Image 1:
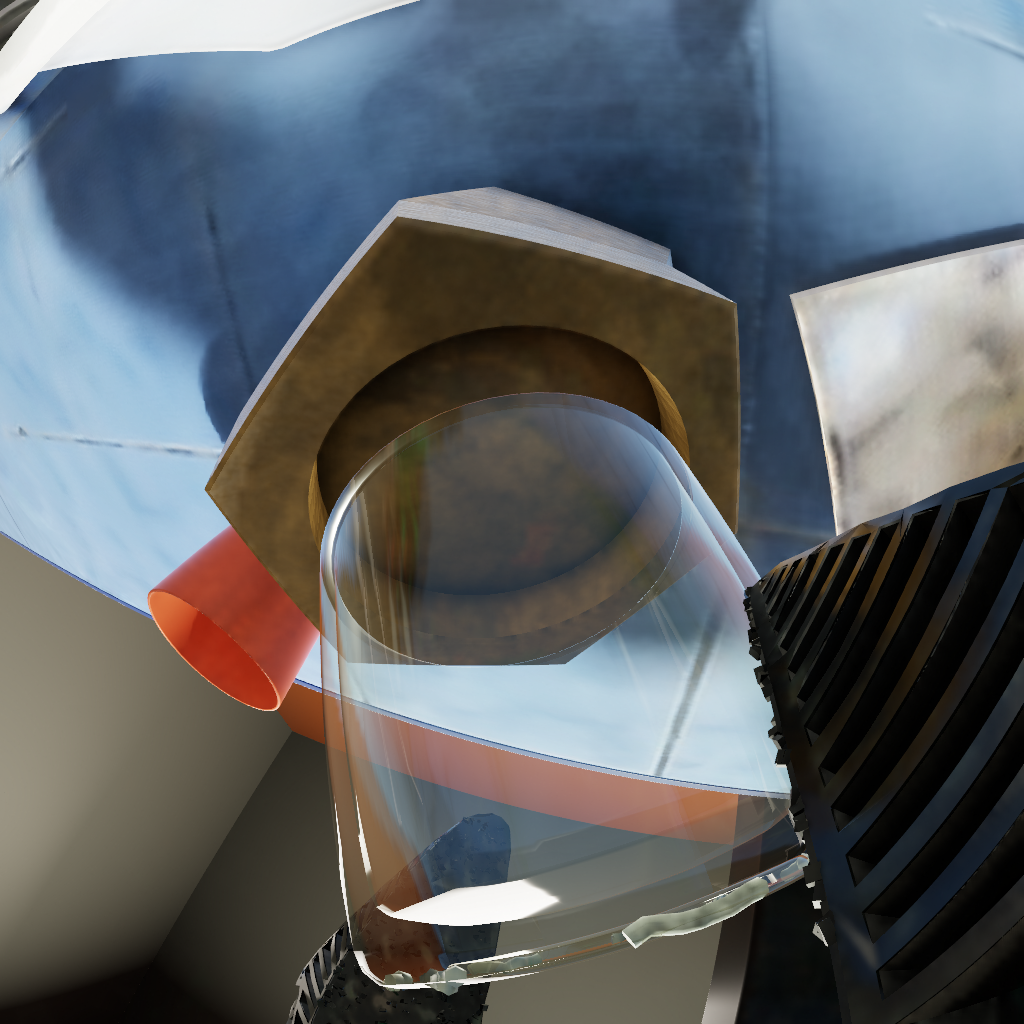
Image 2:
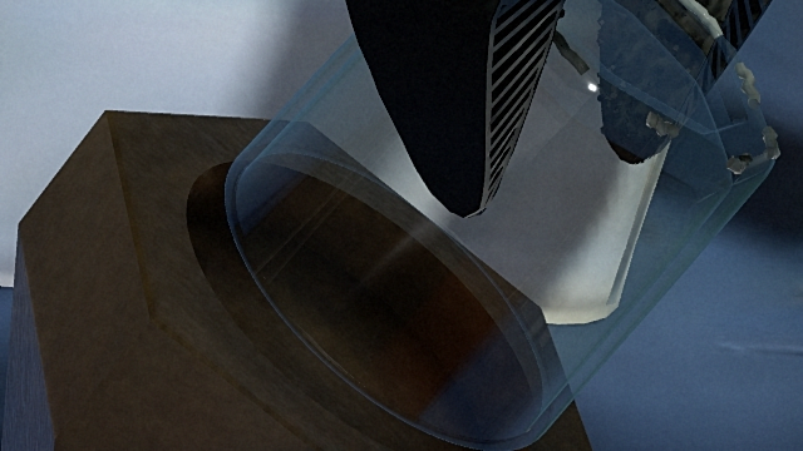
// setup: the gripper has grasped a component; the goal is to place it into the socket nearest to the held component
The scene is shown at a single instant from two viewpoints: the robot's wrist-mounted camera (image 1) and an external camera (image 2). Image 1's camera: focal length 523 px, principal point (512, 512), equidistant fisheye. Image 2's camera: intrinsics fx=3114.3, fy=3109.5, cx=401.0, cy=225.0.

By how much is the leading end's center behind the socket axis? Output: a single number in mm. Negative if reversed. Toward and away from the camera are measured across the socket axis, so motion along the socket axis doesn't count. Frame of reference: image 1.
5
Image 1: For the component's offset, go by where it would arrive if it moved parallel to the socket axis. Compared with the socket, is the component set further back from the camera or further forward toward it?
Further back
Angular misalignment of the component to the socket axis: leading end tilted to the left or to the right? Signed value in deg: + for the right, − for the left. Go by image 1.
-1
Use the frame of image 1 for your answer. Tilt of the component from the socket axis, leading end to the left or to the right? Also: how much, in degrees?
1 deg left
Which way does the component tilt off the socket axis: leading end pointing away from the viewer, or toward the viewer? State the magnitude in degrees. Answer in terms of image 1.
2 deg toward
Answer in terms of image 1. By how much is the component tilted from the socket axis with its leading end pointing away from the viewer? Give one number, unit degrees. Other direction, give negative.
-2
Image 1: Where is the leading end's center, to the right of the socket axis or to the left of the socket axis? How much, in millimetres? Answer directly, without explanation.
1 mm left
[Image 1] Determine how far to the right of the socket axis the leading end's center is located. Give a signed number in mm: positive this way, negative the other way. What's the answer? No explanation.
-1
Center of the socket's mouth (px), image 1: (509, 516)
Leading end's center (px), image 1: (516, 565)
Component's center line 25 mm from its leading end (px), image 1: (550, 673)
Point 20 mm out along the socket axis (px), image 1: (530, 590)
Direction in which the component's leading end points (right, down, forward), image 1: [-0.21, -0.64, 0.74]
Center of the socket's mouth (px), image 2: (364, 312)
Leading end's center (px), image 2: (391, 294)
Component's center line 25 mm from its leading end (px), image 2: (477, 200)
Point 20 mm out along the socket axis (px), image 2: (429, 235)
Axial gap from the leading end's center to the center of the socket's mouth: 9 mm
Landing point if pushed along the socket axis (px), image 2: (363, 327)
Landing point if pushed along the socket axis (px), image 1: (508, 535)
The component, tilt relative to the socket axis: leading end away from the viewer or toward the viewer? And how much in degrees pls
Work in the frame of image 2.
1 deg away
